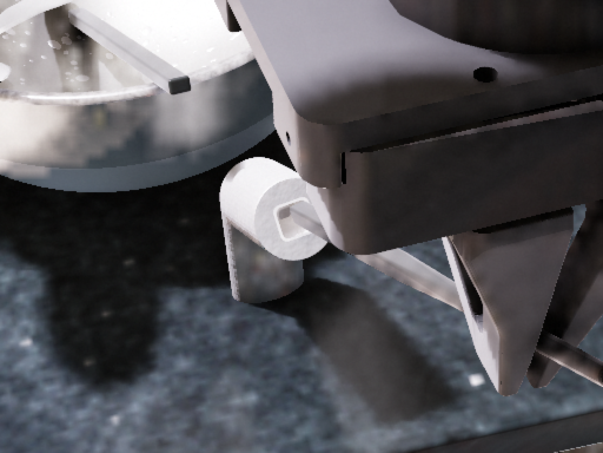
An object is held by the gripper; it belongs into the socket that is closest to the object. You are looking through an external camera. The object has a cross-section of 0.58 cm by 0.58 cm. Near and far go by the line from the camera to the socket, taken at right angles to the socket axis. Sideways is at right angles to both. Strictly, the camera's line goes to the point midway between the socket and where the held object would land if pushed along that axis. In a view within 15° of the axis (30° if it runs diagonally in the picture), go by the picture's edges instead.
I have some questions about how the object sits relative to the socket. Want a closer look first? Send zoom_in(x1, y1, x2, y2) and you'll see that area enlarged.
zoom_in(220, 140, 340, 260)
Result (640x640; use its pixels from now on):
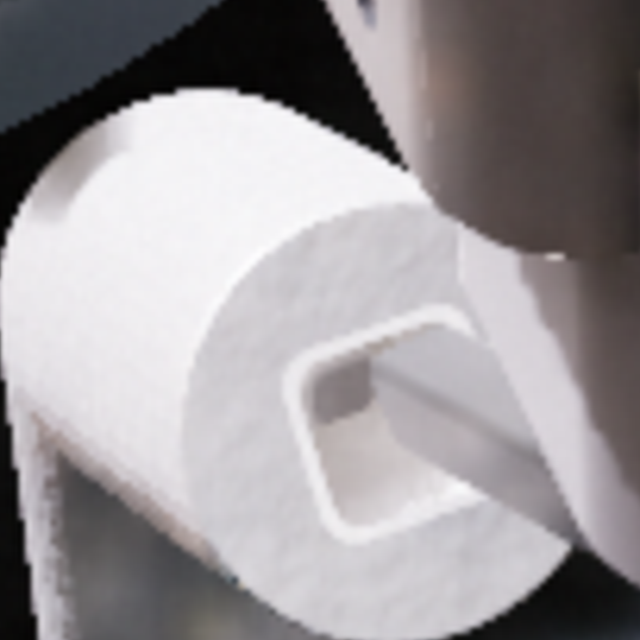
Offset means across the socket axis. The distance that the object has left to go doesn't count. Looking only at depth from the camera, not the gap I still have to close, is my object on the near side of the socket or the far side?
It's on the near side.
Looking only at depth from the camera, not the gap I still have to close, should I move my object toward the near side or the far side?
Toward the far side.
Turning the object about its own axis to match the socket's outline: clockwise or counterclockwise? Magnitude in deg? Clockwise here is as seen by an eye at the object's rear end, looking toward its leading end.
clockwise, 5°
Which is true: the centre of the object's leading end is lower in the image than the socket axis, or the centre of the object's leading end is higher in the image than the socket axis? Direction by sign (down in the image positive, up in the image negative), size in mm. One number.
-2.6
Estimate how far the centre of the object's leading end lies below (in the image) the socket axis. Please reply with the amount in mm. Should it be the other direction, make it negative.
-2.6
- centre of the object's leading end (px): [425, 386]
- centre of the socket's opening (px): [397, 424]
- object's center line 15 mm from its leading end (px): [488, 420]
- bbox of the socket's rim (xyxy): [289, 312, 504, 536]
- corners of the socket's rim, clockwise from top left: [289, 370], [453, 312], [504, 477], [341, 536]
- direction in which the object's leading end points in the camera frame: [-0.23, -0.13, 0.97]
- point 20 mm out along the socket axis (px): [482, 478]
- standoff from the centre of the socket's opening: 11.5 mm
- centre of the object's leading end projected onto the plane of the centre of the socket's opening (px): [377, 356]
